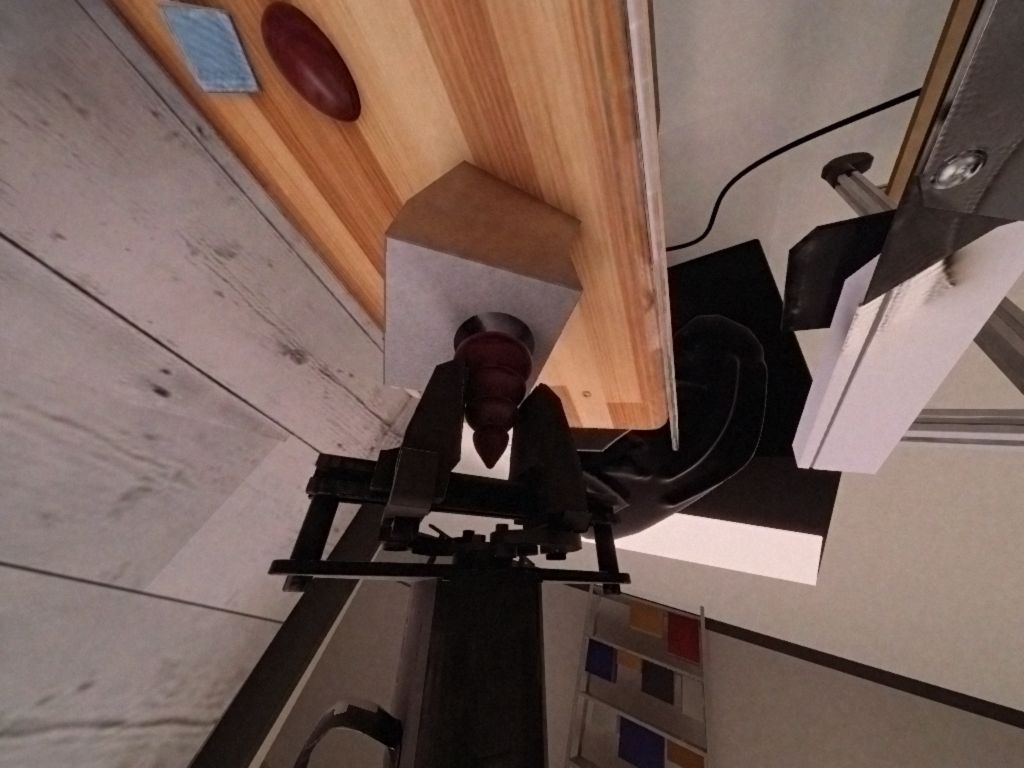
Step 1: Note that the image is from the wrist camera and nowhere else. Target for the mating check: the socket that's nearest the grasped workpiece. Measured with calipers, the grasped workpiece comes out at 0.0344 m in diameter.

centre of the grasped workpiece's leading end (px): x=493, y=353
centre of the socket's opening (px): x=494, y=346
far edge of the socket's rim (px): x=493, y=375
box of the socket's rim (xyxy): [453, 311, 534, 375]
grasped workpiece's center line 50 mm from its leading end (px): x=490, y=461
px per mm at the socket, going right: 2.2
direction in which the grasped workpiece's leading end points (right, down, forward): [-0.01, -0.82, 0.57]
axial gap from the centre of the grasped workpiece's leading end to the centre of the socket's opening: 4.6 mm
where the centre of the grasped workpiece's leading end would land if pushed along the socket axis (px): x=493, y=346
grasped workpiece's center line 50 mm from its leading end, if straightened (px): x=491, y=451

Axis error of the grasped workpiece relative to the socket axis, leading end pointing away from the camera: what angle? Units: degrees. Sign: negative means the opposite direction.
-9.2

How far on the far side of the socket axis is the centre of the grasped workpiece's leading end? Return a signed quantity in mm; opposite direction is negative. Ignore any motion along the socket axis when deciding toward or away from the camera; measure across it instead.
-0.2
